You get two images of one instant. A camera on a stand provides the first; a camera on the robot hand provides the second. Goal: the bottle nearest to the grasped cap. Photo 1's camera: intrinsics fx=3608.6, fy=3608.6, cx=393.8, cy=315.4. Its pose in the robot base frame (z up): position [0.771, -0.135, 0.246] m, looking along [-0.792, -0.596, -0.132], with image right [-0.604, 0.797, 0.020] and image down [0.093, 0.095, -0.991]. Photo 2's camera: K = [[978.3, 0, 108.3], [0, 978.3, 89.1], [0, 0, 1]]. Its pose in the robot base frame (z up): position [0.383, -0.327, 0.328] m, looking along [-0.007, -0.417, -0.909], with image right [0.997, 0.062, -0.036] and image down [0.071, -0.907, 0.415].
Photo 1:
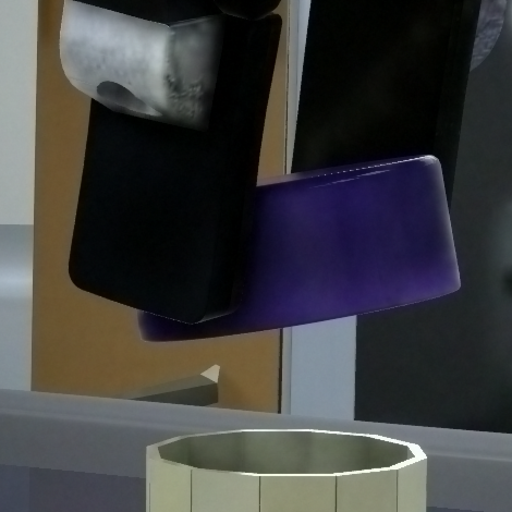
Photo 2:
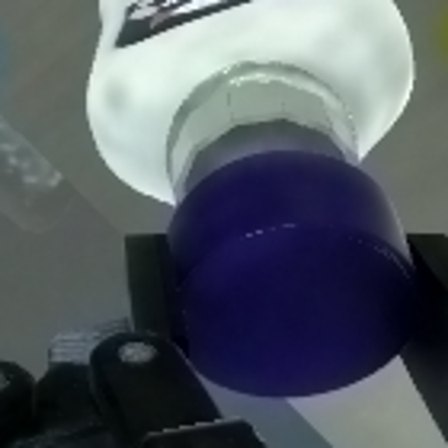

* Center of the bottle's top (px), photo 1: [285, 451]
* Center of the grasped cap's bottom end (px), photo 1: [302, 315]
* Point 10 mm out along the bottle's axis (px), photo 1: [286, 374]
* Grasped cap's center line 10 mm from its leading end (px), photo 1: [289, 238]
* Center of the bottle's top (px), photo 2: [269, 198]
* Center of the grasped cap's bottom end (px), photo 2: [278, 241]
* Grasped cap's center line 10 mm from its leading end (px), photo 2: [287, 284]
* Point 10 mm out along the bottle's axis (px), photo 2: [275, 226]
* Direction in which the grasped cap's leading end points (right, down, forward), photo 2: [-0.01, -0.58, 0.81]
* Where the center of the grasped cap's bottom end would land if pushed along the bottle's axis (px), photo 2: [266, 189]
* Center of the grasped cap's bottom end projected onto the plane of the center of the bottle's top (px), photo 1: [300, 452]
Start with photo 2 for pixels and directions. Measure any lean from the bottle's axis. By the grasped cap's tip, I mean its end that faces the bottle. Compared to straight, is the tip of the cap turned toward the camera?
Yes
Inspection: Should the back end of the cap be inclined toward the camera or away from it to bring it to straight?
The back end should be inclined 11.4° toward the camera.
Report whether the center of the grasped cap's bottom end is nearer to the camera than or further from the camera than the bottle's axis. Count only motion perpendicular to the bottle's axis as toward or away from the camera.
Nearer
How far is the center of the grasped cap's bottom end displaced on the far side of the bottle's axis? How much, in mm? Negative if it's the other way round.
-2.0
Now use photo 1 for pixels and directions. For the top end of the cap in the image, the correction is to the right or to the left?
right
